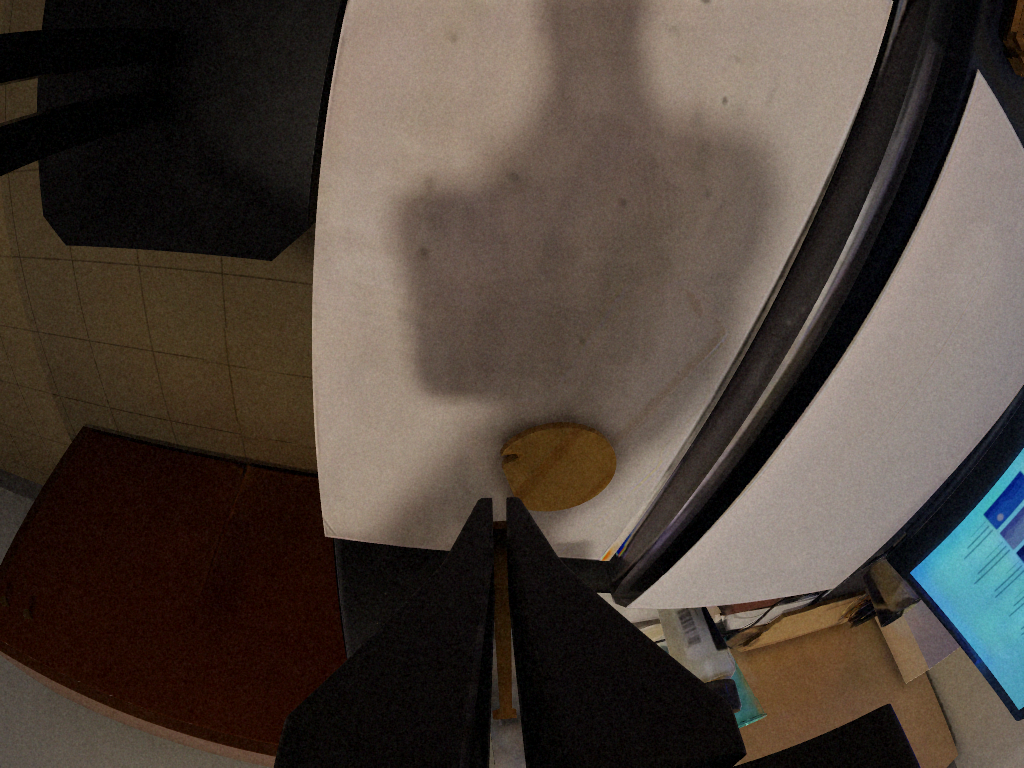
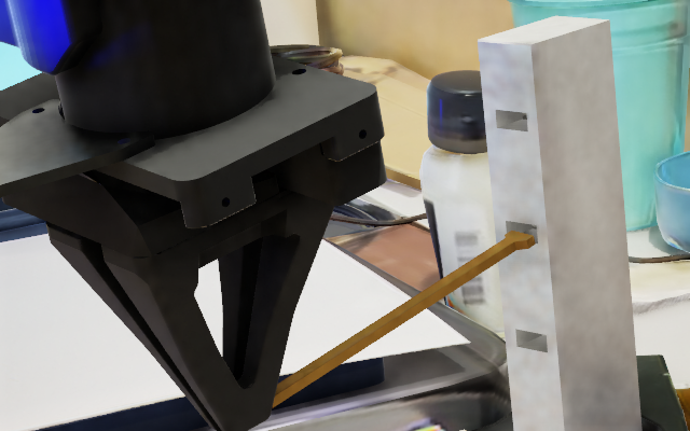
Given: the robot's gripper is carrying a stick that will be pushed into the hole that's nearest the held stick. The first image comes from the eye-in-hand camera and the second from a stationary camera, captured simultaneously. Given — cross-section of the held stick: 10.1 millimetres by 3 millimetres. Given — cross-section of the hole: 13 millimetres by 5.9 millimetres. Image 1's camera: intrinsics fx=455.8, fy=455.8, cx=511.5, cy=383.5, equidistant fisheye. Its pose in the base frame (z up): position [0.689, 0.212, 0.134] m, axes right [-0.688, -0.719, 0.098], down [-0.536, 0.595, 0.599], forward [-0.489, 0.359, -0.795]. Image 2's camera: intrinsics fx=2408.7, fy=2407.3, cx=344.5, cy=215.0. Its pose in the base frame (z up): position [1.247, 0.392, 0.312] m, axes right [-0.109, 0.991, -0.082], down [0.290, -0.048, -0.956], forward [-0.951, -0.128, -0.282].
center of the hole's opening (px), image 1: (513, 716)
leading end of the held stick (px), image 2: (523, 237)
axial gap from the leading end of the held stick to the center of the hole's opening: 3.1 mm
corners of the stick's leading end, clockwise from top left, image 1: (492, 713), (516, 711), (517, 717), (493, 719)
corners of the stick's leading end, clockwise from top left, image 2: (511, 230), (533, 235), (535, 244), (513, 238)
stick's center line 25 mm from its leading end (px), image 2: (465, 274)

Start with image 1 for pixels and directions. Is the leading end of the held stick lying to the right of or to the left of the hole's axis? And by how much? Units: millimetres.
left, 3.5 mm

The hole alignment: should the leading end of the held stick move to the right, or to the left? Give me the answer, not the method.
right
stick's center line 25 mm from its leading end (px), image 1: (503, 690)
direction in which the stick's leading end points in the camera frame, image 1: [0.01, 0.91, 0.41]
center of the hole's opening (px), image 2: (521, 232)

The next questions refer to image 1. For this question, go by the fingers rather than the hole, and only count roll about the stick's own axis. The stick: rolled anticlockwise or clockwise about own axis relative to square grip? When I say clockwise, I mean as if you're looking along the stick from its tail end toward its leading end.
anticlockwise
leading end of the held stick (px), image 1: (504, 715)
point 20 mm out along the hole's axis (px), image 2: (477, 249)
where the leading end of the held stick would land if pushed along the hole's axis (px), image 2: (530, 234)

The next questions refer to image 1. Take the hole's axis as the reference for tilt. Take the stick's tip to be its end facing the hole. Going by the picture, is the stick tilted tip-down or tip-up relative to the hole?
tip-down

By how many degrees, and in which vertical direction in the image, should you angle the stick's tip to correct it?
13° up
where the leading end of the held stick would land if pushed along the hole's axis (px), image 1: (505, 717)
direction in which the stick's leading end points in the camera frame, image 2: [0.74, -0.45, 0.51]
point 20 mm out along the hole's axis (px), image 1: (510, 707)
